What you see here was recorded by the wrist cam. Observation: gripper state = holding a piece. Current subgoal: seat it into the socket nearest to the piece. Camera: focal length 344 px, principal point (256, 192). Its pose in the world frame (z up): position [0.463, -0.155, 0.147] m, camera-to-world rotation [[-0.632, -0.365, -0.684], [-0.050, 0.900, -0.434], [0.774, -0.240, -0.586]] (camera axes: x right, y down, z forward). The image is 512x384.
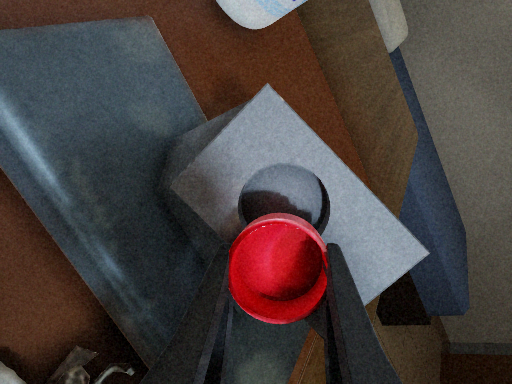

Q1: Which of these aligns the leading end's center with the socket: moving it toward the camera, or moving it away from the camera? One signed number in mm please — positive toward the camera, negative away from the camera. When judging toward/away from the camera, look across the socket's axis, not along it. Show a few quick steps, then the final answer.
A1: Leading end at (279, 258), socket at (283, 209)
Gap along the axis ≈ 6.3 mm
Pushed straight in, it lands at (280, 251)
Its miss has a component of 42.6 px away from the camera
Scale that way ≈ 2.79 px/mm
Offset = 42.6 / 2.79 = 15.3 mm
So: 15.3

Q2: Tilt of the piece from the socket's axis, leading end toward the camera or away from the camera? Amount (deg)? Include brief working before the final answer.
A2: Leading end at (279, 258)
10 mm back along its center line: (279, 266)
If it were straight, that would be at (279, 270)
The difference has a component of 3.2 px toward the camera
At about 3.11 px/mm, that's 3.2 / 3.11 = 1.0 mm
Its rear end leans asin(1.0 / 10) = 6° that way, so its leading end points away from the camera
So: away, 6°

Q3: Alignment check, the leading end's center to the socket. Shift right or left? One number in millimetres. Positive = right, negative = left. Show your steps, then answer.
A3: Leading end at (279, 258), socket at (283, 209)
Gap along the axis ≈ 6.3 mm
Pushed straight in, it lands at (280, 251)
Its miss has a component of 1.6 px left
Scale that way ≈ 2.9 px/mm
Offset = 1.6 / 2.9 = 0.6 mm
So: 0.6

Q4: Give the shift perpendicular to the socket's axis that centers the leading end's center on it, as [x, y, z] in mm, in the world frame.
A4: [6.8, -12.3, 6.0]

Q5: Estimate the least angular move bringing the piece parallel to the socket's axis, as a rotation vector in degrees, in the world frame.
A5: [-3, 0, 5]

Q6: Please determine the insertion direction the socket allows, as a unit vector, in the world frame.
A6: [-0.66, -0.59, -0.47]

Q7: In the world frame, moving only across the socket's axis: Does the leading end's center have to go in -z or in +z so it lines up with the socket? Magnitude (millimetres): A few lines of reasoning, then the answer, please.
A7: Move right ≈ 0.6 mm, along [-0.59, 0.02, 0.81]
Move away from the camera ≈ -15.3 mm, along [-0.47, 0.81, -0.36]
z: 0.6 × 0.81 + -15.3 × -0.36 = 6.0 mm
So: +z, 6.0 mm
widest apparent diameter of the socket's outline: 93 px
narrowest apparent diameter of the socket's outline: 90 px
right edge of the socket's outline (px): (330, 211)
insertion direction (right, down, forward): [0.09, -0.18, 0.98]
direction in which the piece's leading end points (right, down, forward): [0.09, -0.08, 0.99]
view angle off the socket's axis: 13°
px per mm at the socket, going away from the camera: 2.9
